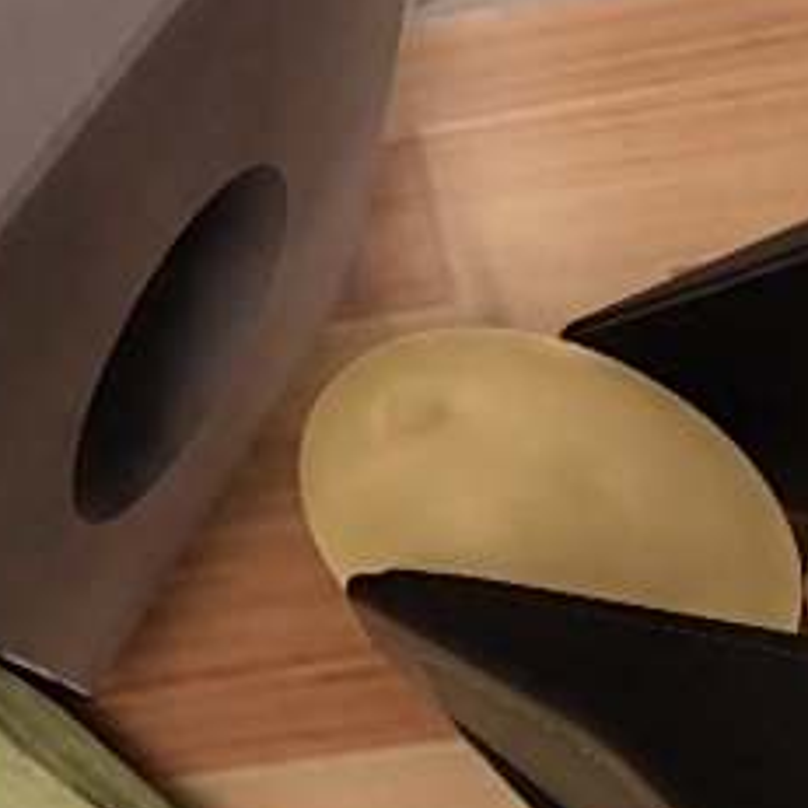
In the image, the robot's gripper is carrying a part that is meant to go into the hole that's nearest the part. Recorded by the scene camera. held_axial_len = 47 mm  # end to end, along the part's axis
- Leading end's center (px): (313, 407)
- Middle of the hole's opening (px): (189, 352)
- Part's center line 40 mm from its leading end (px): (699, 607)
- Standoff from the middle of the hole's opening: 12 mm
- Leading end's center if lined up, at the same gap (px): (300, 410)
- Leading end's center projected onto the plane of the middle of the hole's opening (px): (209, 353)

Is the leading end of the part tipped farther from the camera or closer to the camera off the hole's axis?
Closer

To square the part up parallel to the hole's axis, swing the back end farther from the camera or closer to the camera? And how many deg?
Closer, 10°

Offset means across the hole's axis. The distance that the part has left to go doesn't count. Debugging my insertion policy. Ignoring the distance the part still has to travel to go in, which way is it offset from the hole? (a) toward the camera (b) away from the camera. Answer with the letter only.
b
